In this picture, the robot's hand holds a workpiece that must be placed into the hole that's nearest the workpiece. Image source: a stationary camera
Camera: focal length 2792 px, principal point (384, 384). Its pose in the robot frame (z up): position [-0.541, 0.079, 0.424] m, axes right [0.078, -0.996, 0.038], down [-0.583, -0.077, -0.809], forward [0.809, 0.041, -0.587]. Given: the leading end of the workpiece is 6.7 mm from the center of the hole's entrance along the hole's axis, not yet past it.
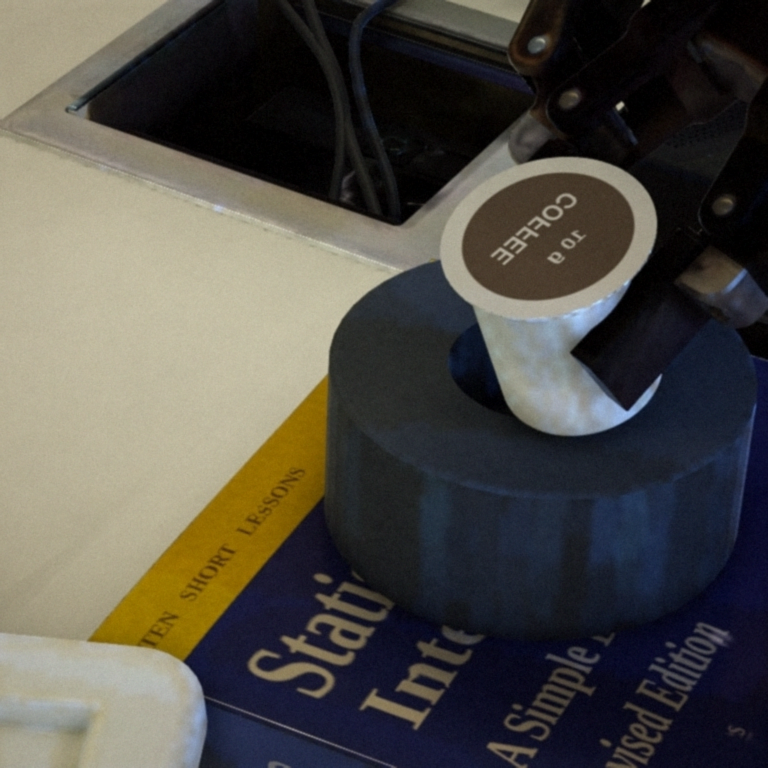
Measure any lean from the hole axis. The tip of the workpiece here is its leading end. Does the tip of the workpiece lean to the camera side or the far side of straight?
It leans to the far side, by 13.8°.

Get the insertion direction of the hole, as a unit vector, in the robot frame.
[0.00, 0.00, -1.00]

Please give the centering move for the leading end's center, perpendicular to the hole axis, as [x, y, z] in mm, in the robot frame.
[12.6, 9.0, 0.0]

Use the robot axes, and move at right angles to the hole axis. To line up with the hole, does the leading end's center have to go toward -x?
no

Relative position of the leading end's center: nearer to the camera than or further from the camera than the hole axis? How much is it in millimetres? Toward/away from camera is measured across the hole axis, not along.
12.4 mm nearer

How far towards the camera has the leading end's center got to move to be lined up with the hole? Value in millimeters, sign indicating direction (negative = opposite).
-12.4
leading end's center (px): (582, 375)
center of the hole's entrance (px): (543, 364)
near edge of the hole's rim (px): (537, 421)
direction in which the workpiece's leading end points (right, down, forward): [0.21, 0.65, 0.73]
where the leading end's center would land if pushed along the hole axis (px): (580, 399)
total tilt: 18.9 degrees
